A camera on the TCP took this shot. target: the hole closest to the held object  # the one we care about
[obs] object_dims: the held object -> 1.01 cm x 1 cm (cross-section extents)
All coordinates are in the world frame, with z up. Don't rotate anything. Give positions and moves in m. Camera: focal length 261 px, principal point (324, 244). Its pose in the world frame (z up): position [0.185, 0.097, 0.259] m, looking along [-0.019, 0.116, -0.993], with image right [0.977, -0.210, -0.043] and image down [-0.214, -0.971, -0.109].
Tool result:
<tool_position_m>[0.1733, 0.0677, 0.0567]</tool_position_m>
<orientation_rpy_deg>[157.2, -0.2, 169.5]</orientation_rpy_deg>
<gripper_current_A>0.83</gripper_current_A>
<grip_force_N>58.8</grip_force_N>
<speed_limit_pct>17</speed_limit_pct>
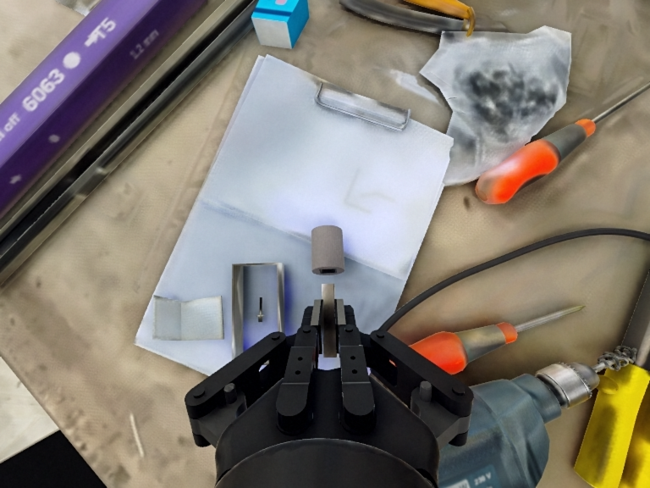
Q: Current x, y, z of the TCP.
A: [0.1733, 0.0677, 0.0567]
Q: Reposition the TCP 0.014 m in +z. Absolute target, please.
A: [0.1733, 0.0677, 0.0707]
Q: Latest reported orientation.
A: [157.2, -0.2, 169.5]
